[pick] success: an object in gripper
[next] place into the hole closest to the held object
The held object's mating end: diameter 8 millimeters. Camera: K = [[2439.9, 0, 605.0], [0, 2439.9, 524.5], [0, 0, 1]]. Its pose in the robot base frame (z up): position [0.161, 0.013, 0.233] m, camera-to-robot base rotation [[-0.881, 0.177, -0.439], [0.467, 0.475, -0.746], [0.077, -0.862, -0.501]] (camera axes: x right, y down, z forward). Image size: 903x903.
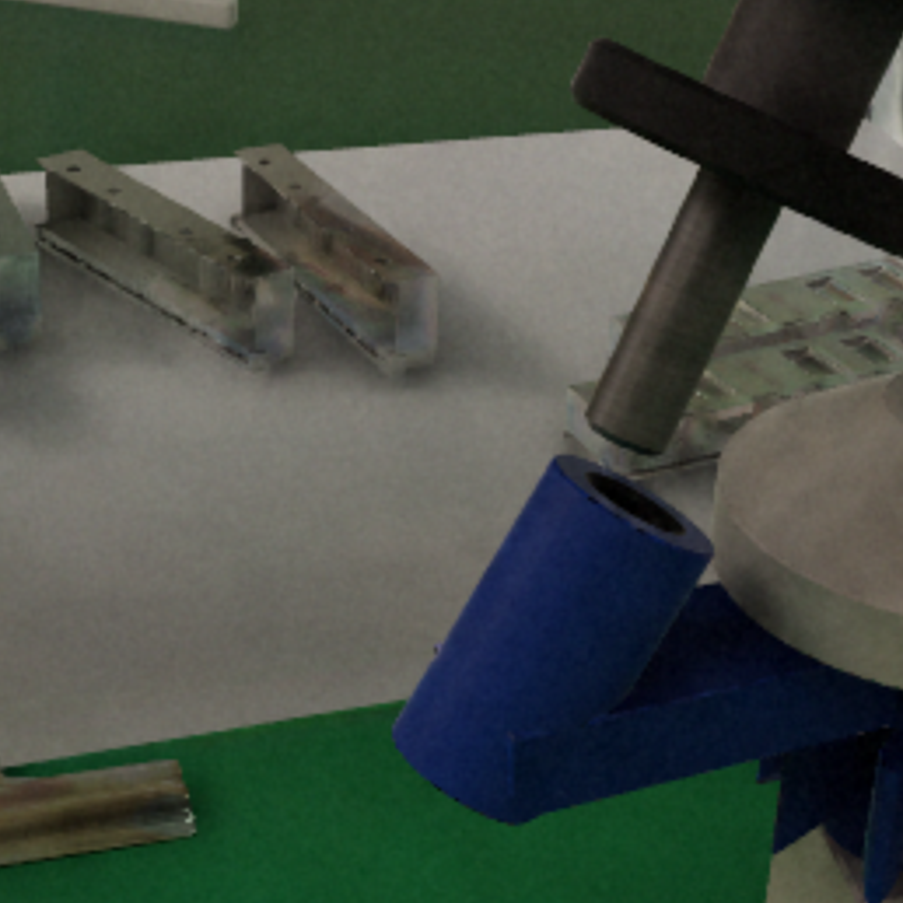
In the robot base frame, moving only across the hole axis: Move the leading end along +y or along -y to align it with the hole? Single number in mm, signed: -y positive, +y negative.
0.0
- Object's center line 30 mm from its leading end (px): [768, 128]
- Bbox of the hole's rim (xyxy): [593, 479, 677, 530]
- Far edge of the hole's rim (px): [640, 495]
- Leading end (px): [621, 440]

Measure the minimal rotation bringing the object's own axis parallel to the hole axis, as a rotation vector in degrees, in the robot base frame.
[-5, -1, -3]

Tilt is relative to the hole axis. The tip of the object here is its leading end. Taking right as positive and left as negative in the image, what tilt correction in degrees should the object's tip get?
-5°

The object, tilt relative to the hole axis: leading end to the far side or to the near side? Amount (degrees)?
Near side, 3°

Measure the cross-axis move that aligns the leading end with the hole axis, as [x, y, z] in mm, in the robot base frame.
[-4.5, 0.0, -2.4]

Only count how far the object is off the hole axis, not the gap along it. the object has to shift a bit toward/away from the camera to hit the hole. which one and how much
away, 3.2 mm

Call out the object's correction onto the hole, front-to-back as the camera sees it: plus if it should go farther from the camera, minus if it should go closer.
+3.2 mm
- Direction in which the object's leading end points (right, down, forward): [-0.42, 0.89, 0.18]
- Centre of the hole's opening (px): [635, 504]
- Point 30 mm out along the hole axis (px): [803, 213]
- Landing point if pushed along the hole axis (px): [593, 489]
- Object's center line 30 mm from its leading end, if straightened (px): [792, 141]

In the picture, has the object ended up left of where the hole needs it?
Yes

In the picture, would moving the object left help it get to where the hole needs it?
No

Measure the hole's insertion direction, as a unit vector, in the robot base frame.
[0.47, 0.00, -0.88]
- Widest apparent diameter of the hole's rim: 97 px
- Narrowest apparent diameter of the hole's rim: 21 px
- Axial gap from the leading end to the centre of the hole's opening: 5.1 mm
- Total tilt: 6°
